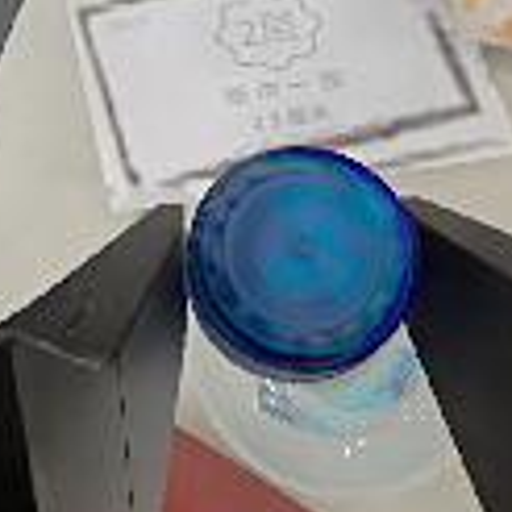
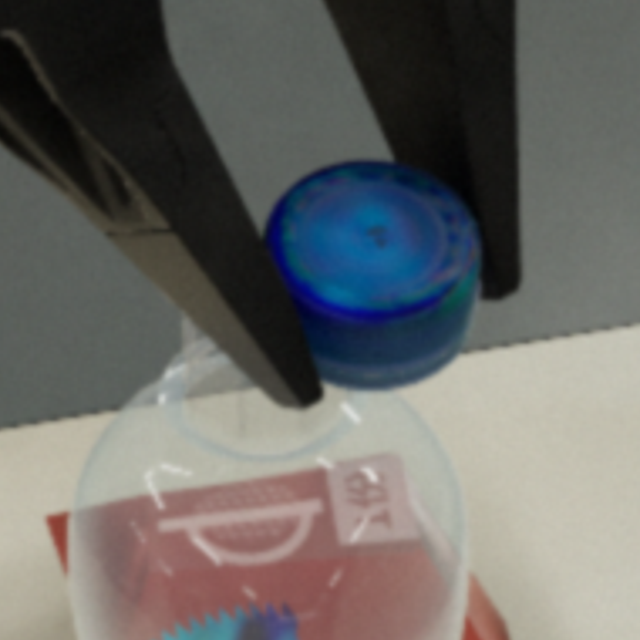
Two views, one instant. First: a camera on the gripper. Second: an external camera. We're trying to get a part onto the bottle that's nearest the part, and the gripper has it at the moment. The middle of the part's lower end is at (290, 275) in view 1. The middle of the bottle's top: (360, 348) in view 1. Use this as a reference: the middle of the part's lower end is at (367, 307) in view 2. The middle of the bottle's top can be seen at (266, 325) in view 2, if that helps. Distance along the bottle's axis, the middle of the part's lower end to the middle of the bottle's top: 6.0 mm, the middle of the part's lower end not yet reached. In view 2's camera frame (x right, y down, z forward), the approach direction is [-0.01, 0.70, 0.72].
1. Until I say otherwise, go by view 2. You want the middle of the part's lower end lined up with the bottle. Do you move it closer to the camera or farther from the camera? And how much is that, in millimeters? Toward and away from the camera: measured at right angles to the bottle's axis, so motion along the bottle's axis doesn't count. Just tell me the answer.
4 mm farther
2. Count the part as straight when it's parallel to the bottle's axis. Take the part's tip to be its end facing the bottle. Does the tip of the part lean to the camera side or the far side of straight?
It leans to the far side, by 14°.
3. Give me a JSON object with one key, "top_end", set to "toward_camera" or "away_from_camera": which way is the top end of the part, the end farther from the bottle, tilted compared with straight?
{"top_end": "toward_camera"}
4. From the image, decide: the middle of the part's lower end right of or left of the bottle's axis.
right
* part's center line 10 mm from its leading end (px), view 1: (299, 260)
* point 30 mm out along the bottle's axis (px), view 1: (389, 373)
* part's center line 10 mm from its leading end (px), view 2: (370, 262)
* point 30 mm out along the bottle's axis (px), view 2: (261, 155)
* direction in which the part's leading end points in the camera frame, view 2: [-0.04, 0.51, 0.86]
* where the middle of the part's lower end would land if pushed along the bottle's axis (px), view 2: (367, 339)
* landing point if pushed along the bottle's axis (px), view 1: (290, 276)
